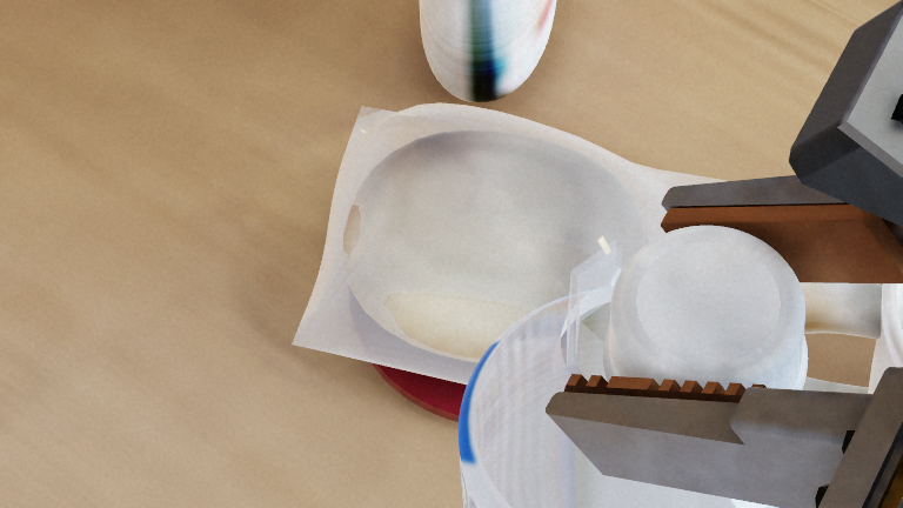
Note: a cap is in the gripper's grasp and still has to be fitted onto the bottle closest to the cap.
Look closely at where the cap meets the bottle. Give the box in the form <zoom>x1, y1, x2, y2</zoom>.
<zoom>473, 78, 903, 508</zoom>
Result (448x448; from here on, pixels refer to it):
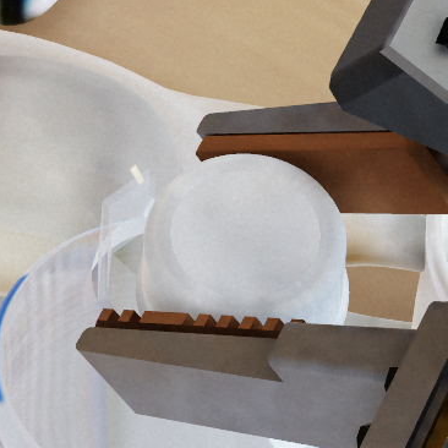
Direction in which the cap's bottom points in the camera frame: [0.07, 0.53, 0.84]
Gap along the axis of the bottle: 4.2 mm
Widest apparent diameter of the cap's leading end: 212 px
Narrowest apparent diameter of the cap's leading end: 182 px
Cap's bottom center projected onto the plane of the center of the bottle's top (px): (240, 310)
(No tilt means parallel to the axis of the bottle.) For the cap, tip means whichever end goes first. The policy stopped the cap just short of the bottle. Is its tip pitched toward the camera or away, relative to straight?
Its tip is pitched away from the camera.
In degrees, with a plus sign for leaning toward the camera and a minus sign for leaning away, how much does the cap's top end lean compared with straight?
+5°
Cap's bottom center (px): (241, 294)
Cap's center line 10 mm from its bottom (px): (243, 258)
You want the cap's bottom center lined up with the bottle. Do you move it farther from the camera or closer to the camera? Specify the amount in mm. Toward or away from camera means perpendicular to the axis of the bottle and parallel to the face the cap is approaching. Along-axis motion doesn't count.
13.3 mm farther
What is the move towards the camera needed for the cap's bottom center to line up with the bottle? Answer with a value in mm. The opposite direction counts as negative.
-13.3
